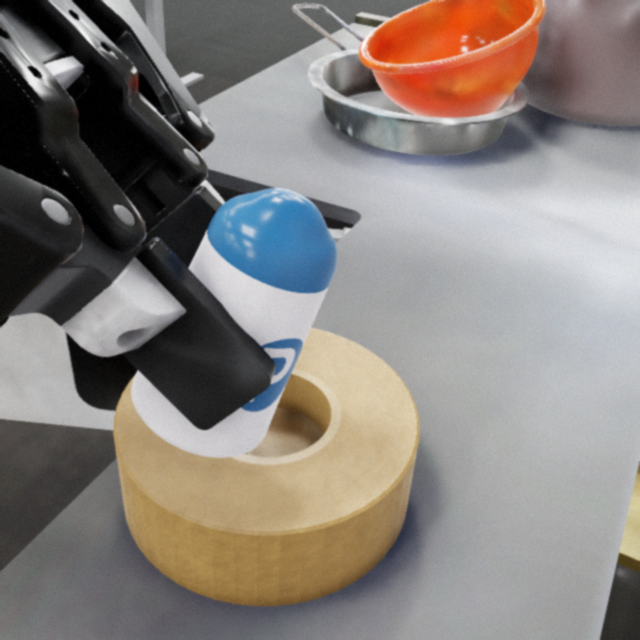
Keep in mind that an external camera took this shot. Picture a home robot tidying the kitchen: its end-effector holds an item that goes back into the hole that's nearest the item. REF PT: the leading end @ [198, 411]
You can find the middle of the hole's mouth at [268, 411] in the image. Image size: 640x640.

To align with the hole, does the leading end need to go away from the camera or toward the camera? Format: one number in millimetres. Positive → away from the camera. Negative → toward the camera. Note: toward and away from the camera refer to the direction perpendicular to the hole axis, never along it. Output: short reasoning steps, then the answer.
Leading end at [198, 411], hole at [268, 411]
Gap along the axis ≈ 19.7 mm
Pushed straight in, it lands at [201, 467]
Its miss has a component of 53.7 px toward the camera
Scale that way ≈ 2.62 px/mm
Offset = 53.7 / 2.62 = 20.5 mm
=> 20.5
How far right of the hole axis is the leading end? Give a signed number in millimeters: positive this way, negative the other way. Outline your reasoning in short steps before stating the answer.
Leading end at [198, 411], hole at [268, 411]
Gap along the axis ≈ 19.7 mm
Pushed straight in, it lands at [201, 467]
Its miss has a component of 68.3 px left
Scale that way ≈ 3.71 px/mm
Offset = 68.3 / 3.71 = 18.4 mm
=> -18.4
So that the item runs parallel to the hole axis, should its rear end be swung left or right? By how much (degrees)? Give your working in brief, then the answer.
Leading end at [198, 411]
50 mm back along its center line: [277, 238]
If it were straight, that would be at [188, 232]
The difference has a component of 89.0 px right
At about 4.76 px/mm, that's 89.0 / 4.76 = 18.7 mm
Its rear end leans asin(18.7 / 50) = 22° that way, so its leading end points left
=> left, 22°
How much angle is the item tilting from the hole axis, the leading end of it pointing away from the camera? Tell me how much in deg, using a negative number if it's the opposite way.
-4
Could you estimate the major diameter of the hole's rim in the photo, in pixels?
126 px
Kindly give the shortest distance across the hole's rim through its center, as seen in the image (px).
86 px
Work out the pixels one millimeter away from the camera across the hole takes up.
2.4
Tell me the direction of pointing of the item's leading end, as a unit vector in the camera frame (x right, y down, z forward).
[-0.41, 0.79, 0.45]
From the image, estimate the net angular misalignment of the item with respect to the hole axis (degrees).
22°
